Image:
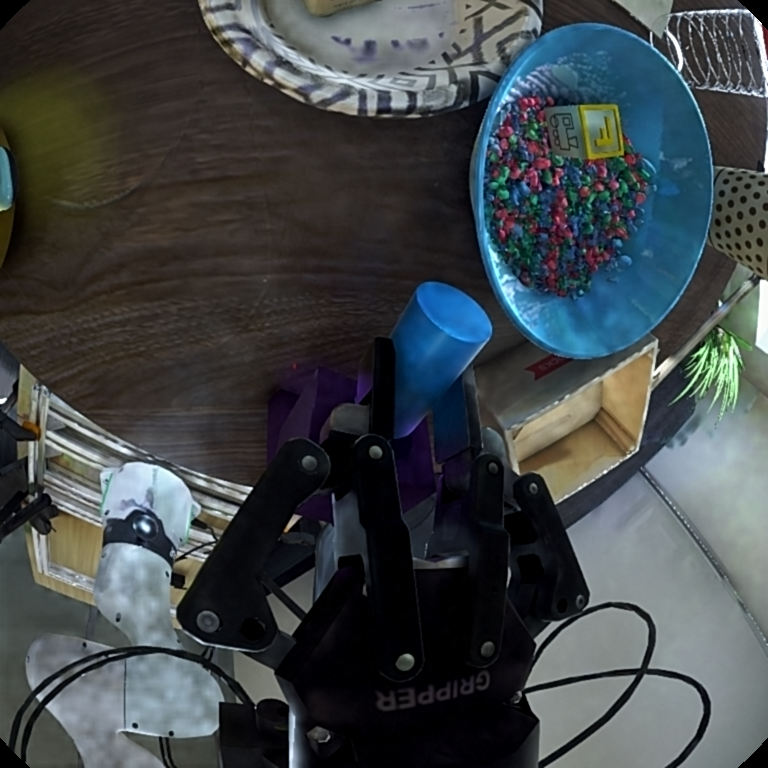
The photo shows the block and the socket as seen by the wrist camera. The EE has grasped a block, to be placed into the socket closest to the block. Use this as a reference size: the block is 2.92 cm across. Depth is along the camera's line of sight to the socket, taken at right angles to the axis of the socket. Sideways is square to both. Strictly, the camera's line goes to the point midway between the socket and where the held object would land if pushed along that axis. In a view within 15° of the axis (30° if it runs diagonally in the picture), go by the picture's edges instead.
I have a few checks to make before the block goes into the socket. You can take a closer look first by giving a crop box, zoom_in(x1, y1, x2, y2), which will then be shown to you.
zoom_in(280, 230, 550, 500)
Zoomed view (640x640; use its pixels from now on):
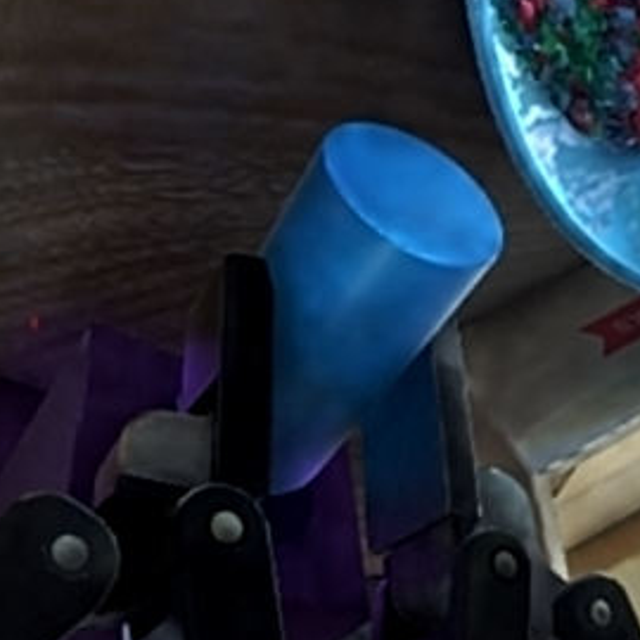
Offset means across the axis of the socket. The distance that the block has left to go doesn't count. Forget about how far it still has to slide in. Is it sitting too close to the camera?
No
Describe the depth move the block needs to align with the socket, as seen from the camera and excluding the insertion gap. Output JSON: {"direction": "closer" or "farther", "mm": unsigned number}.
{"direction": "closer", "mm": 5.2}
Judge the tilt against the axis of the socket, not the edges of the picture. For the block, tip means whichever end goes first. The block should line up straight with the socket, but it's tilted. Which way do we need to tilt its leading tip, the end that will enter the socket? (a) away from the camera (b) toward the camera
b
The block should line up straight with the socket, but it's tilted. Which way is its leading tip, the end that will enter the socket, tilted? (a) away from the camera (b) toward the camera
a
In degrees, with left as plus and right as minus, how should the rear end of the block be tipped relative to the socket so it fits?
-5°
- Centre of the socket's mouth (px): [242, 470]
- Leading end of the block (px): [251, 427]
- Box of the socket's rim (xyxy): [164, 400, 313, 546]
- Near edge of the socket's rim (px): [200, 516]
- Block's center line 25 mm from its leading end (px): [310, 343]
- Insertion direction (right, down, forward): [-0.52, 0.62, 0.59]
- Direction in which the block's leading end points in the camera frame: [-0.38, 0.60, 0.70]
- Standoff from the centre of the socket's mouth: 4.6 mm
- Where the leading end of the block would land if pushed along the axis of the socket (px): [238, 441]
